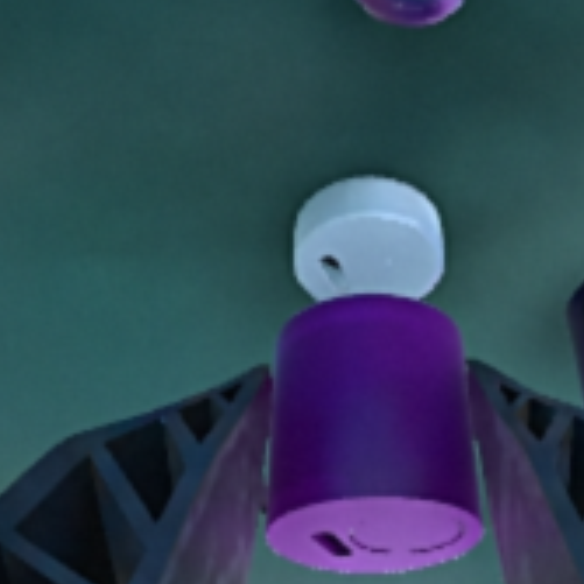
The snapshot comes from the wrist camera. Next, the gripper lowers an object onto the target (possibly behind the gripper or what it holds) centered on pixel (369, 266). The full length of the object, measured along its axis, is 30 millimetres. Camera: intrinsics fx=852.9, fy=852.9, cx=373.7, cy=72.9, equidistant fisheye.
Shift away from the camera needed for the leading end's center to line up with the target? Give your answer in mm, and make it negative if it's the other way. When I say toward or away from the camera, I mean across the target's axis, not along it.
-5

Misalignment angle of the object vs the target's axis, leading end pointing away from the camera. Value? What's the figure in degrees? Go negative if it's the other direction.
-4
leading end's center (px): (369,348)
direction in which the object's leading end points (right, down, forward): [-0.03, -0.61, 0.79]
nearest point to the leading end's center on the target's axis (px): (371,326)
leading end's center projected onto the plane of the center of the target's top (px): (367,289)
